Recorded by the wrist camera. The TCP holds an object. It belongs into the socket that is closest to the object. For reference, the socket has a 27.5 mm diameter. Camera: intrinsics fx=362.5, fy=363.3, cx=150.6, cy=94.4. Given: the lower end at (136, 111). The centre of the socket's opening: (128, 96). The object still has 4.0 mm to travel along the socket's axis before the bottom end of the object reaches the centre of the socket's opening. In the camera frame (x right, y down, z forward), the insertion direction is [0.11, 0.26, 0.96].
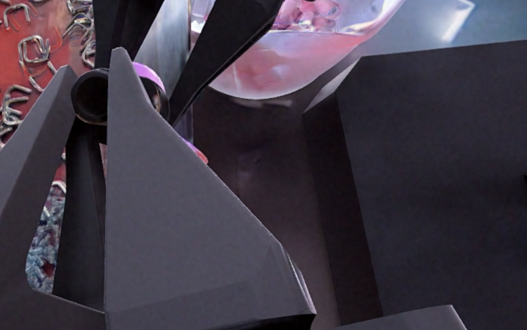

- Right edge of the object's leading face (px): (170, 110)
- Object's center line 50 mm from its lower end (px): (98, 97)
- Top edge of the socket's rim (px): (128, 65)
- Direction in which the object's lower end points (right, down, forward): [0.17, 0.12, 0.98]
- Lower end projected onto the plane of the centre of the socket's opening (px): (137, 113)
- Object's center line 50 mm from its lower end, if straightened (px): (109, 71)

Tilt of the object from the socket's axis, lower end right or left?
Right

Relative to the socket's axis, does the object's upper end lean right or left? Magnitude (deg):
Left, 3.5 degrees

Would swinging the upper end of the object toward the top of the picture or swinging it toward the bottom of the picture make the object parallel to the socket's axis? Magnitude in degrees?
Up, 8.1 degrees

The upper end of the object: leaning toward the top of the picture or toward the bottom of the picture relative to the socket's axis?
Down

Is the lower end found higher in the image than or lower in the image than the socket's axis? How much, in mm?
Lower, 7.1 mm

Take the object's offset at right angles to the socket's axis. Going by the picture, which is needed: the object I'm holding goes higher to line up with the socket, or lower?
higher
